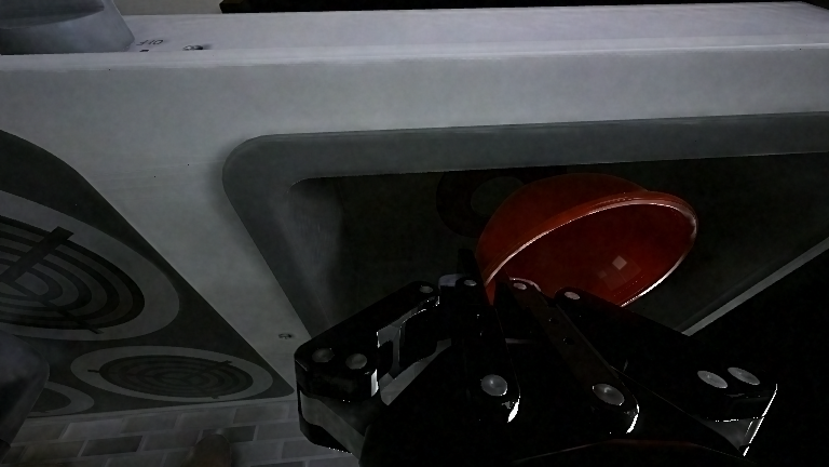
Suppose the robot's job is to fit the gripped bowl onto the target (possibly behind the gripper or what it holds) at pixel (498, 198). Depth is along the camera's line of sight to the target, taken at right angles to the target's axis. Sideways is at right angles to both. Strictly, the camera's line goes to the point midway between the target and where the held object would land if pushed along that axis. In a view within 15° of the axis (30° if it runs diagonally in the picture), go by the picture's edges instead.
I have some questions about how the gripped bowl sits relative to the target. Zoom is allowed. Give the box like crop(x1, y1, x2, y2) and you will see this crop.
crop(370, 100, 660, 390)
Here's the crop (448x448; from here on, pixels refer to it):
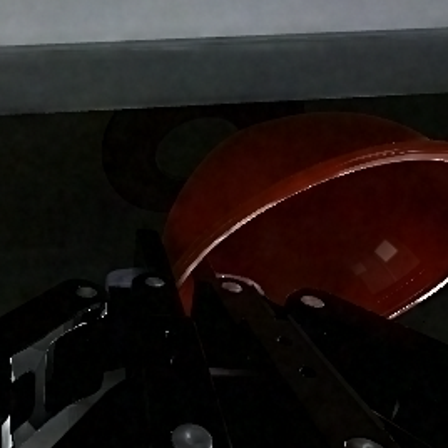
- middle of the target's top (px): [198, 151]
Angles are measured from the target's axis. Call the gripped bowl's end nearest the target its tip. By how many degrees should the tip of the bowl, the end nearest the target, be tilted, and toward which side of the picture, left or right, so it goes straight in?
6° to the right
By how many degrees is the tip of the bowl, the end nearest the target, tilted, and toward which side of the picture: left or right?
6° to the left
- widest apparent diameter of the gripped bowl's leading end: 143 px
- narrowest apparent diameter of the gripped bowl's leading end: 85 px
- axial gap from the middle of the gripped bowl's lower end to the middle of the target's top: 20.2 mm
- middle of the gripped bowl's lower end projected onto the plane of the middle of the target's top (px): [238, 138]
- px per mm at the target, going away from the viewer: 1.6
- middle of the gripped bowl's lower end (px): [253, 172]
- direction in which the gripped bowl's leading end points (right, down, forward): [-0.17, -0.71, 0.69]
